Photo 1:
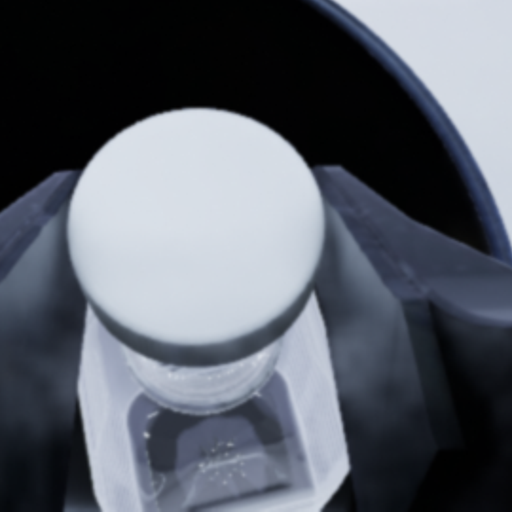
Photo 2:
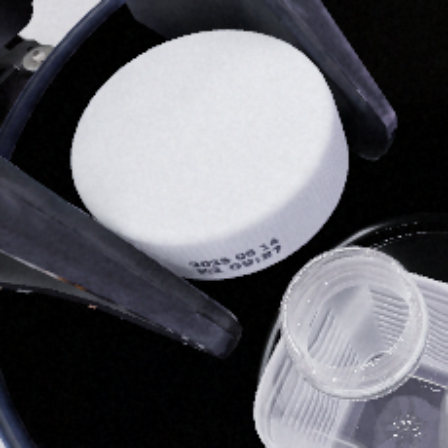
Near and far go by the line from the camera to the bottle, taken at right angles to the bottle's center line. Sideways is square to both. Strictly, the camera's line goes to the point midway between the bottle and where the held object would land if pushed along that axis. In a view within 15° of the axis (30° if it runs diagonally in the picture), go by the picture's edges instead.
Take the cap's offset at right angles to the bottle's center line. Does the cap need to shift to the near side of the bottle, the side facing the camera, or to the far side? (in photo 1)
far
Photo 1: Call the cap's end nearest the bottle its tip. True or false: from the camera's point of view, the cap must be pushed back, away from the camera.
True
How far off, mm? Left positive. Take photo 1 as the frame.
-1.7 mm
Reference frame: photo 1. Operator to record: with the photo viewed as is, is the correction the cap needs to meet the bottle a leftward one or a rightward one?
Leftward
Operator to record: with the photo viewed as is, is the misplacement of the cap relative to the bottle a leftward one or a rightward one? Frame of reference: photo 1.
Rightward
